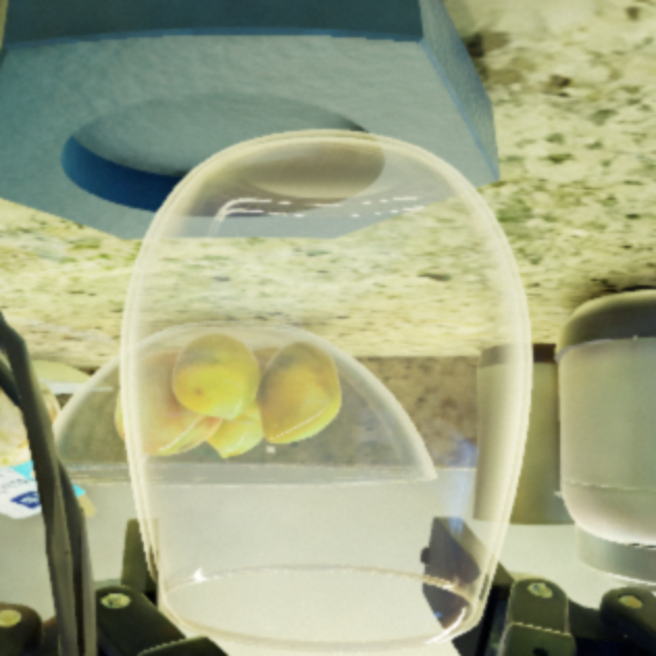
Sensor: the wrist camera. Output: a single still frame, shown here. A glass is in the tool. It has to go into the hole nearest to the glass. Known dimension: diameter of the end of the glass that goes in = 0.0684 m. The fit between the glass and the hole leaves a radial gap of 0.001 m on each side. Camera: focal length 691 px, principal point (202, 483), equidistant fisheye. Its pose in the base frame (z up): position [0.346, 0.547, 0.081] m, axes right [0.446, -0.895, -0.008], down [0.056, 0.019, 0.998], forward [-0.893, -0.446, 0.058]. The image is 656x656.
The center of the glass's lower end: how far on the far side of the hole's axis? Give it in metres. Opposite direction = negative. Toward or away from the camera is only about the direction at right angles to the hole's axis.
-0.0047

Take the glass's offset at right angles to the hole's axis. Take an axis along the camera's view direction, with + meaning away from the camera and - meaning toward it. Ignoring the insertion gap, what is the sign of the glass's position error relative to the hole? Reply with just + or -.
-

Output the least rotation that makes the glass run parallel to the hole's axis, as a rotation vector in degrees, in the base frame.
[-1, 2, 0]

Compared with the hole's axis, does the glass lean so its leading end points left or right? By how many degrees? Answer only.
0 deg

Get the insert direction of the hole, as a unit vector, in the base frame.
[0.00, 0.00, -1.00]

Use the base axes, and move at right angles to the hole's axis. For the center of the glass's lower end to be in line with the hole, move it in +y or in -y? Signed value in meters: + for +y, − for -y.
0.0160

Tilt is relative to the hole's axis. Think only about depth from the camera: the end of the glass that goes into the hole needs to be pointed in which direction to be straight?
Away from the camera

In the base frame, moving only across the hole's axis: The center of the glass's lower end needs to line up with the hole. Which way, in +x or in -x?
-x

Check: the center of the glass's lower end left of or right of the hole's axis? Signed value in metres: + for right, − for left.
0.0219

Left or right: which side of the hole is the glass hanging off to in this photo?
right
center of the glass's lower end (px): (324, 171)
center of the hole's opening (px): (222, 167)
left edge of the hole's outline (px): (67, 176)
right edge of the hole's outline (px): (383, 169)
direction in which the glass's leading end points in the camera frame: [0.01, -1.00, -0.09]
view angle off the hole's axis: 67 deg
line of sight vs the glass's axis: 69 deg
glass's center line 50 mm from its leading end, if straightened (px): (328, 405)
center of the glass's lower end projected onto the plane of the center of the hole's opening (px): (324, 159)
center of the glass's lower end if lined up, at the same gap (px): (222, 179)
